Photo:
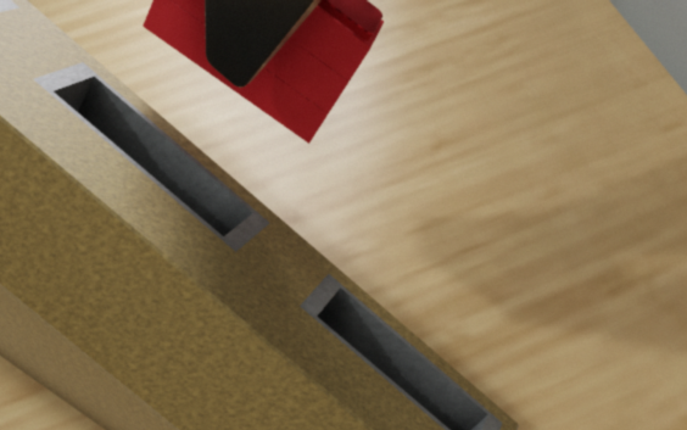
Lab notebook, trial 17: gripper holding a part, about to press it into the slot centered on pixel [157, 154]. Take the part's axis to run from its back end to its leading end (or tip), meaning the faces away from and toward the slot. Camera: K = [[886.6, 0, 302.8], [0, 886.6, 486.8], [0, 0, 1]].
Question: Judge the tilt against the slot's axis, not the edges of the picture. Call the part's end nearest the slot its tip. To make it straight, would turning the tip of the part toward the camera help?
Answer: Yes
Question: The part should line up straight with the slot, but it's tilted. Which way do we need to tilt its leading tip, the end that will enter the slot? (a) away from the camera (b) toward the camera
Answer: b
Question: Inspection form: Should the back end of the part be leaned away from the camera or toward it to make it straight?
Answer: The back end should be leaned 7.0° away from the camera.
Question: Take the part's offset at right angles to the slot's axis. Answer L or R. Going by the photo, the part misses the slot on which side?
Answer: R
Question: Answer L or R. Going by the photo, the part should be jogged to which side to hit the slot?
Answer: L
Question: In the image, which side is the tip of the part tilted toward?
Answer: Right
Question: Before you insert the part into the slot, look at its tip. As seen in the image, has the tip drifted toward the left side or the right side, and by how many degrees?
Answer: The right side, 2.2 degrees
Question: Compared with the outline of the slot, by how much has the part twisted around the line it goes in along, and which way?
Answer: Anticlockwise, 11.1°.
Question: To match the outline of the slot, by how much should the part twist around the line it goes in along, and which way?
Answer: Clockwise, 11.1°.
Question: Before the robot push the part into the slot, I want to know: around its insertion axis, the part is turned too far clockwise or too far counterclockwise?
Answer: Too far counterclockwise
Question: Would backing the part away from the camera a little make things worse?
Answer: Yes
